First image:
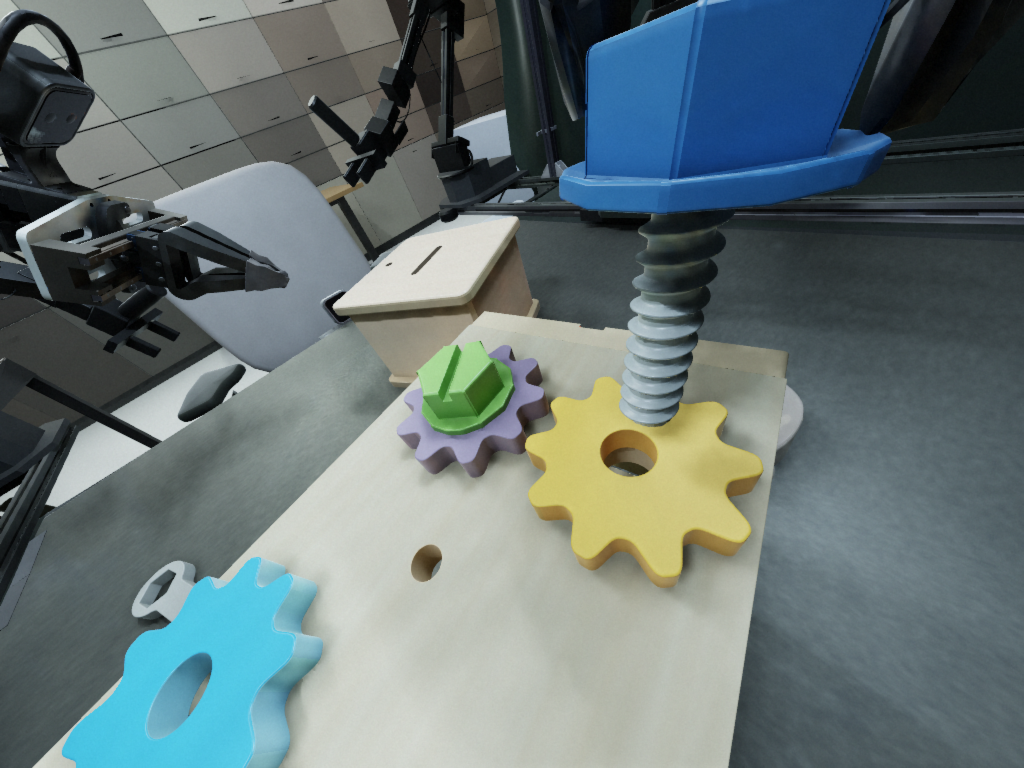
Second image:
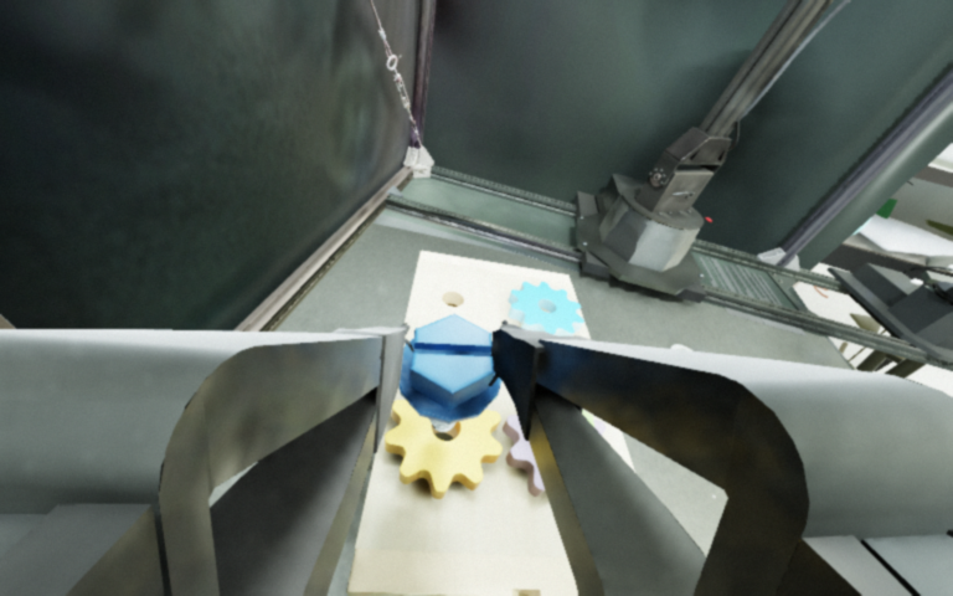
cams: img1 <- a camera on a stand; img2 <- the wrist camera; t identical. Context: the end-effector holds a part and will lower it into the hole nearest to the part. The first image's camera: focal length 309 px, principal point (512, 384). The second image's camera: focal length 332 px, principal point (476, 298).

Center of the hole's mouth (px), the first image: (627, 451)
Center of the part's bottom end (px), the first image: (645, 410)
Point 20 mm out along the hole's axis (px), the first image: (625, 400)
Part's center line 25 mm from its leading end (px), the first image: (664, 308)
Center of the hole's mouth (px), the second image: (446, 426)
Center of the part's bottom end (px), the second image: (443, 419)
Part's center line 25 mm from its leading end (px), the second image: (447, 396)
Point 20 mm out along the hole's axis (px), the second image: (452, 403)
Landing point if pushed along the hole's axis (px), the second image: (439, 433)
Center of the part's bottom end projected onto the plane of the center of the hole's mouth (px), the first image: (644, 443)

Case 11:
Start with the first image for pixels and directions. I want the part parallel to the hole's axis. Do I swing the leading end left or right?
Right

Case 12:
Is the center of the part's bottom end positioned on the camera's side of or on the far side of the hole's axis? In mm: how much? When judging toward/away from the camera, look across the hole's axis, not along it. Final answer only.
2.7 mm to the far side

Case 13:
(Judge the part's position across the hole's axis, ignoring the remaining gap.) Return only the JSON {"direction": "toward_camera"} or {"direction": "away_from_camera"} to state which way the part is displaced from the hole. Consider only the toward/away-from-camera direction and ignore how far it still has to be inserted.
{"direction": "away_from_camera"}

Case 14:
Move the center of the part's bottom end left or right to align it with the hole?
Left

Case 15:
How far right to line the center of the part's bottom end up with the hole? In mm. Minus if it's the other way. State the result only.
-3.8

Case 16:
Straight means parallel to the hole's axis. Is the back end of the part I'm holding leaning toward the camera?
No.

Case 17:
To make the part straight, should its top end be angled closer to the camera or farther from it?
It should be angled closer to the camera.
